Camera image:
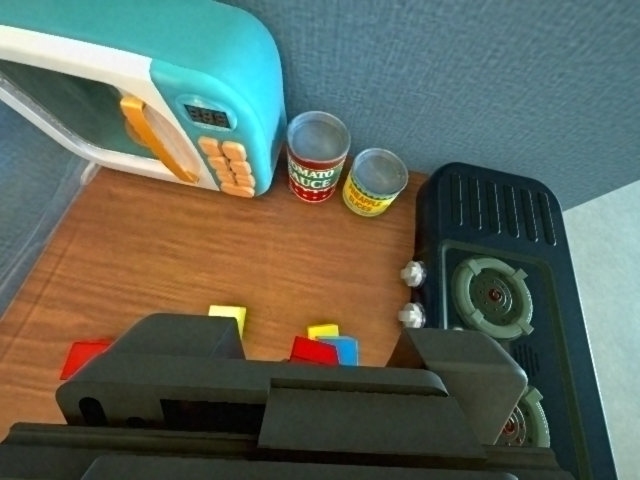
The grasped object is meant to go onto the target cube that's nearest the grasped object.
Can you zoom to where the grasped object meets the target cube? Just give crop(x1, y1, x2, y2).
crop(190, 300, 370, 480)
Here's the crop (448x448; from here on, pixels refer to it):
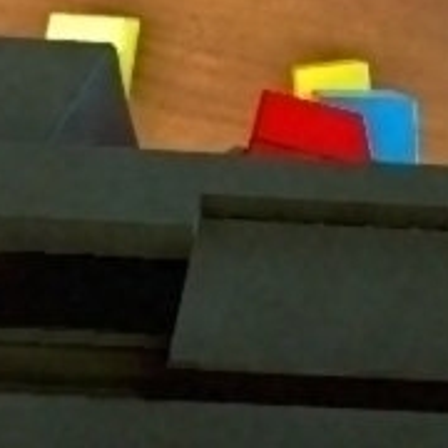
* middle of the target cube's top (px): (368, 152)
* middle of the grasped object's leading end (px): (300, 154)
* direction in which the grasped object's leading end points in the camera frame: [-0.03, 0.05, 1.00]
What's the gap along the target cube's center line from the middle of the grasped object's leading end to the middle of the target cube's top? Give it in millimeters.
Hard to tell when looking along the axis: roughly 0 to 13 mm. A look from the side would help.
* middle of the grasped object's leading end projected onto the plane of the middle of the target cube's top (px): (299, 150)
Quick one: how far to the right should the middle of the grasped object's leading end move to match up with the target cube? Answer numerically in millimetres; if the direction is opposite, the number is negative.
19.9
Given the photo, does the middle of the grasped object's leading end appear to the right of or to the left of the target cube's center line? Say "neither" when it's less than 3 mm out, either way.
left
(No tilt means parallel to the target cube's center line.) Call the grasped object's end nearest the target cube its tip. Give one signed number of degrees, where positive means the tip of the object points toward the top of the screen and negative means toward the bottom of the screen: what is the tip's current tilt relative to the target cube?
15.3
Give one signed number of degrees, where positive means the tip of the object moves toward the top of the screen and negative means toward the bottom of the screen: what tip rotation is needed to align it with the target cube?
-15.3
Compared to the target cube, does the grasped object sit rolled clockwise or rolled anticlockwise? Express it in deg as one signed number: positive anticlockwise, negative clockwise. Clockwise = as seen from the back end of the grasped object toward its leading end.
-11.8
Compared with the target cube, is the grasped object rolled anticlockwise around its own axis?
no
